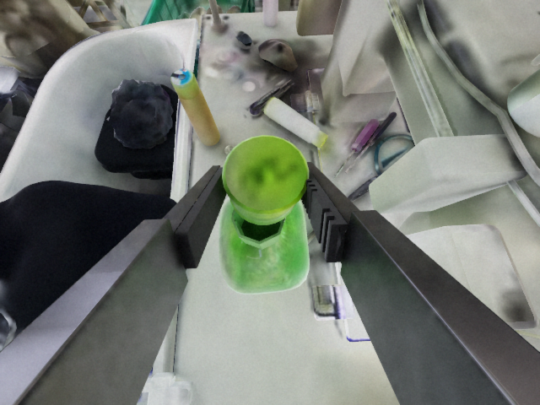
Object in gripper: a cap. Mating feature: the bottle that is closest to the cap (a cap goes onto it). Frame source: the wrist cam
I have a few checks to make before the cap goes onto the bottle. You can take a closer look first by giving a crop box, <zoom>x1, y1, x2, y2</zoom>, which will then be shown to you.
<zoom>200, 110, 340, 250</zoom>
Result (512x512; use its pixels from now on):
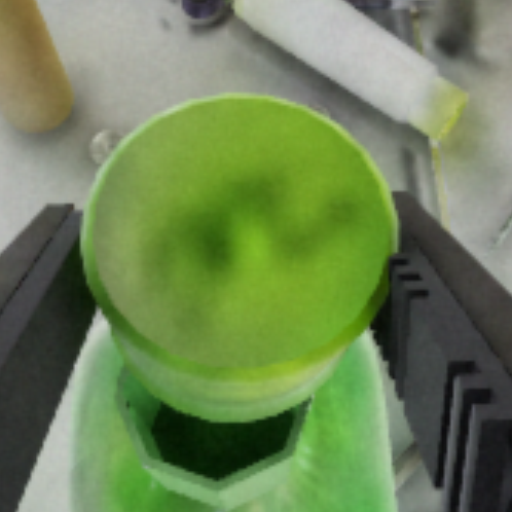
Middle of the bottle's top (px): (214, 387)
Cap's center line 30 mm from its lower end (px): (224, 222)
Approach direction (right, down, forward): [0.00, 0.31, 0.95]
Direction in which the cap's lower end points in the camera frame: [0.00, 0.23, 0.97]

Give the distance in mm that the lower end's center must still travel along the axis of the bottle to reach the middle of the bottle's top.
Can't tell exactly from nearly end-on: probably 0 to 7 mm. A look from the side would help.
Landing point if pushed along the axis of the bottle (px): (233, 310)

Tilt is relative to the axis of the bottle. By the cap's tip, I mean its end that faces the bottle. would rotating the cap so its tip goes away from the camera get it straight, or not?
no

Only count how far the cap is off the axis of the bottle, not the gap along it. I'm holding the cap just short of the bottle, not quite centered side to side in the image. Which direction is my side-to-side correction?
Leftward.

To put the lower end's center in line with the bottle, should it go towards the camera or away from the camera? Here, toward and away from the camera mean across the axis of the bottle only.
Towards

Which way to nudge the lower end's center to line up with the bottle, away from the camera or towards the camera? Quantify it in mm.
Towards, 11.7 mm
